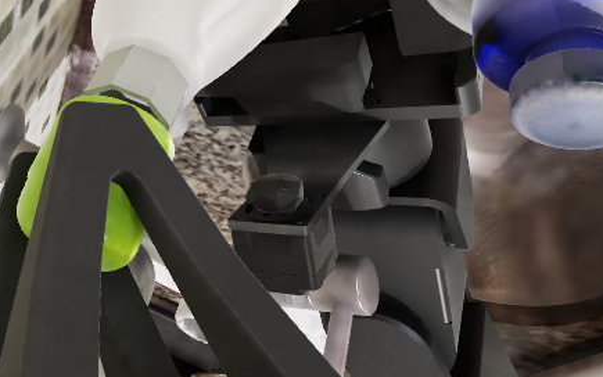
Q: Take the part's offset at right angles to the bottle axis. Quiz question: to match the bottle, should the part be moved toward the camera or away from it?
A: Toward it
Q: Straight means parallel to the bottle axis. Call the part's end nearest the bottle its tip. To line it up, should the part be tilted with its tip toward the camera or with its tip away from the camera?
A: Tilt it 2° with its tip away from the camera.
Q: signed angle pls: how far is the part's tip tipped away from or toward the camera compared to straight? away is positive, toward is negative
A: -2°
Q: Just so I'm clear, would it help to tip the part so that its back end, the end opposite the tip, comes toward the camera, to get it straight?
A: Yes
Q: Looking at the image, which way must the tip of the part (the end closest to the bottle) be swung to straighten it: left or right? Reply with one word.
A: right
